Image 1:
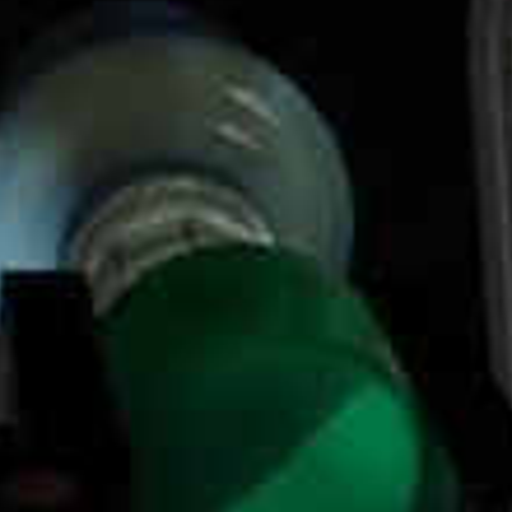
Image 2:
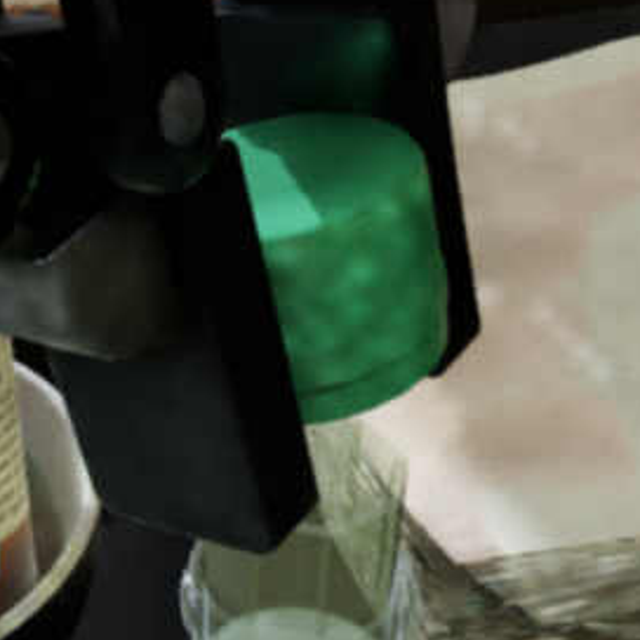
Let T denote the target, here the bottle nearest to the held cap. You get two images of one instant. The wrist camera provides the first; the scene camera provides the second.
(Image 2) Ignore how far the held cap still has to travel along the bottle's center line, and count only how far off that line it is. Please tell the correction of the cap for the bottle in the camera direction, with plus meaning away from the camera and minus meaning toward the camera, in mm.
+2.2 mm
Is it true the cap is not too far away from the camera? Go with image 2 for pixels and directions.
Yes
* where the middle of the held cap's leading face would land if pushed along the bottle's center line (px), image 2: (305, 482)
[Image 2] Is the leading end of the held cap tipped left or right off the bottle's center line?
right
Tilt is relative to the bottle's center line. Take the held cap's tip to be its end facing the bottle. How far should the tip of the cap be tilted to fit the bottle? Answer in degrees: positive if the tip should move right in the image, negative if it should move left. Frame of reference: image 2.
-12°
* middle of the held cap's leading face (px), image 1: (226, 382)
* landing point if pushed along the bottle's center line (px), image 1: (212, 340)
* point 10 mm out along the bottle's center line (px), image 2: (312, 388)
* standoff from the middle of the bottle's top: 16.3 mm
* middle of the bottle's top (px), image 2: (307, 468)
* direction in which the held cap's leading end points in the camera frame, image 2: [0.21, 0.80, 0.57]
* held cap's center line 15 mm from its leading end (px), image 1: (257, 465)
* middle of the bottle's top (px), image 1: (190, 350)
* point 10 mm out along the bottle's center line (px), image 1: (197, 376)
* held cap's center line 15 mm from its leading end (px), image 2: (285, 207)
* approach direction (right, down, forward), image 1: [0.09, -0.29, 0.95]
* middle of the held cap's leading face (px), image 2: (314, 348)
